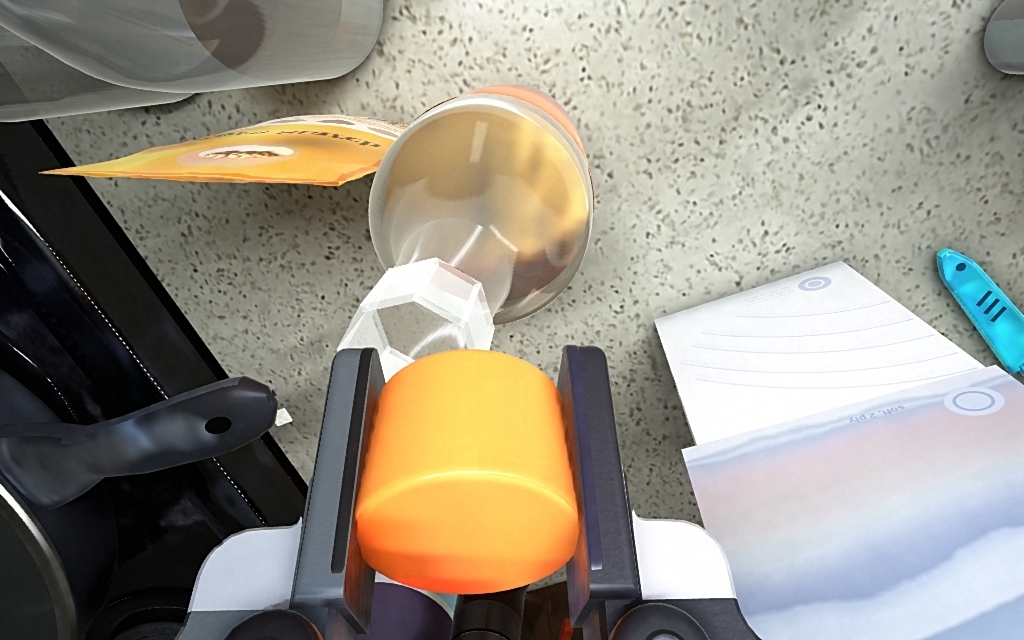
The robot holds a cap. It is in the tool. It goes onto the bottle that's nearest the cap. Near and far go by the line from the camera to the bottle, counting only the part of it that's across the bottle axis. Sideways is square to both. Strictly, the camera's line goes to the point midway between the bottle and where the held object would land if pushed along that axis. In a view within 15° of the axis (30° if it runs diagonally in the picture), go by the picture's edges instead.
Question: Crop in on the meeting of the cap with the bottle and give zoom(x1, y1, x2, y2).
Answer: zoom(220, 130, 730, 640)
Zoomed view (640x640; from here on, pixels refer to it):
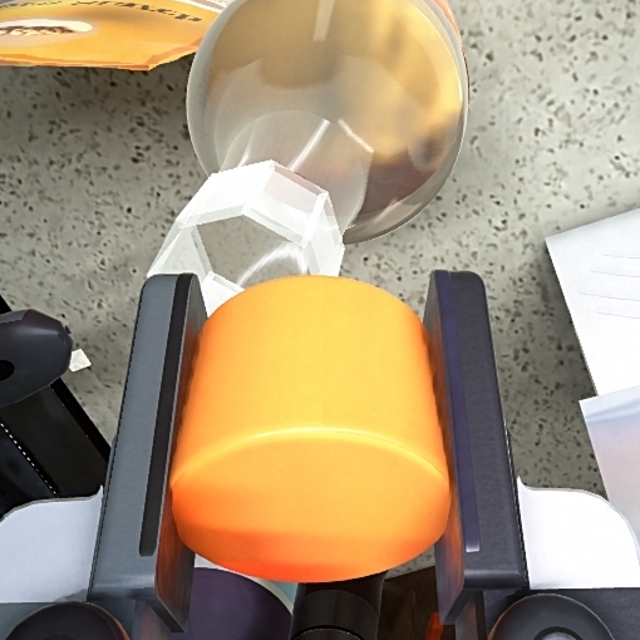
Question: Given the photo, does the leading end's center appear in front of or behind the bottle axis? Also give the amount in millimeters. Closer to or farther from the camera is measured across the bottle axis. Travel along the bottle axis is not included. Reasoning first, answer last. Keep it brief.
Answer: Leading end at (314, 356), bottle at (238, 290)
Gap along the axis ≈ 7.8 mm
Pushed straight on, it lands at (322, 326)
Its miss has a component of 5.4 px away from the viewer
Scale that way ≈ 6.22 px/mm
Offset = 5.4 / 6.22 = 0.9 mm
=> Behind, 0.9 mm
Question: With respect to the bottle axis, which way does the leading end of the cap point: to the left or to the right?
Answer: Left
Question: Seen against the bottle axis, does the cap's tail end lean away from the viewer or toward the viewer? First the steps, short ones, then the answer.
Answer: Leading end at (314, 356)
20 mm back along its center line: (312, 496)
If it were straight, that would be at (288, 459)
The difference has a component of 33.8 px away from the viewer
At about 7.25 px/mm, that's 33.8 / 7.25 = 4.7 mm
Its tail end leans asin(4.7 / 20) = 14° that way, so its leading end points toward the viewer
=> Away
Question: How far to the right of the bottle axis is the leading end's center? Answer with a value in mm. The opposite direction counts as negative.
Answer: 12.6
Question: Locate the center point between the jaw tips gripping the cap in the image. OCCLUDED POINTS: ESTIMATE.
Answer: (315, 307)
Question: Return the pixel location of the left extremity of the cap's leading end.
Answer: (197, 334)
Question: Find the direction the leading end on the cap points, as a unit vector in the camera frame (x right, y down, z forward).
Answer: [-0.04, -0.65, 0.76]
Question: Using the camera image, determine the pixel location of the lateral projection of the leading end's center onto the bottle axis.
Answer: (224, 318)
